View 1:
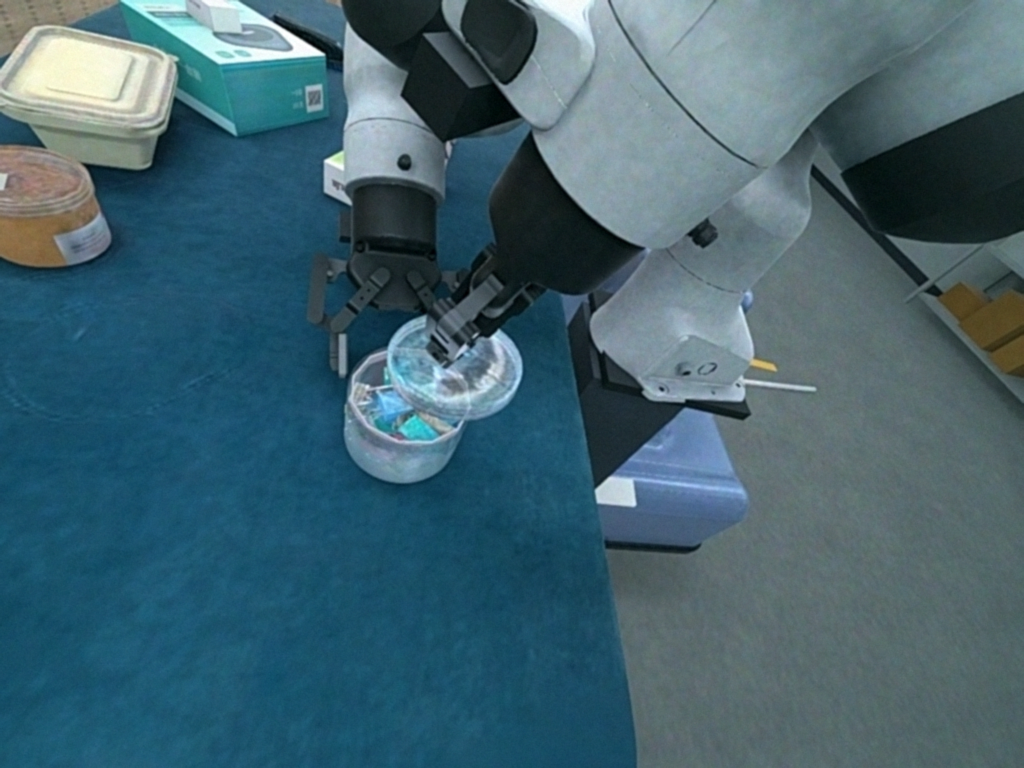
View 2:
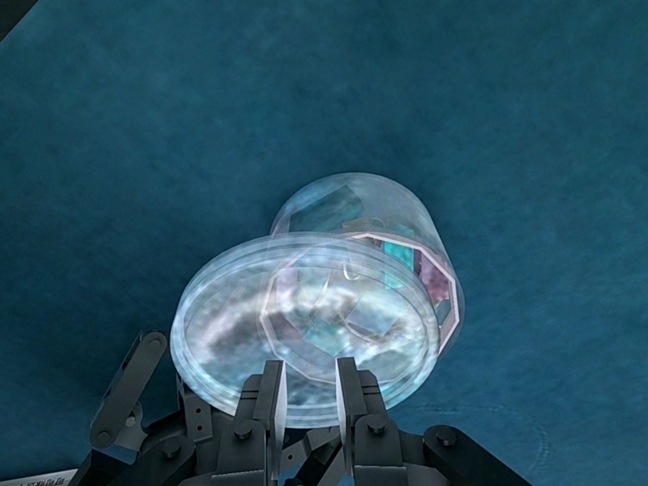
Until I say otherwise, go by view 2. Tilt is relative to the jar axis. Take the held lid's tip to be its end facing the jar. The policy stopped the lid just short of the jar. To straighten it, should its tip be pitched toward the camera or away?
Its tip should be pitched away from the camera.

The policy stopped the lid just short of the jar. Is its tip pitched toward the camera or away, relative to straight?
Its tip is pitched toward the camera.

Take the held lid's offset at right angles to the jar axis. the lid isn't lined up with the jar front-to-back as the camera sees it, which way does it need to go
back, away from the camera

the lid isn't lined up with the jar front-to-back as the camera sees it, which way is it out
forward, toward the camera

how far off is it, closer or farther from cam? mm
closer, 17 mm

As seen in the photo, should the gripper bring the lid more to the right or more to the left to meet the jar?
It should bring it more to the right.
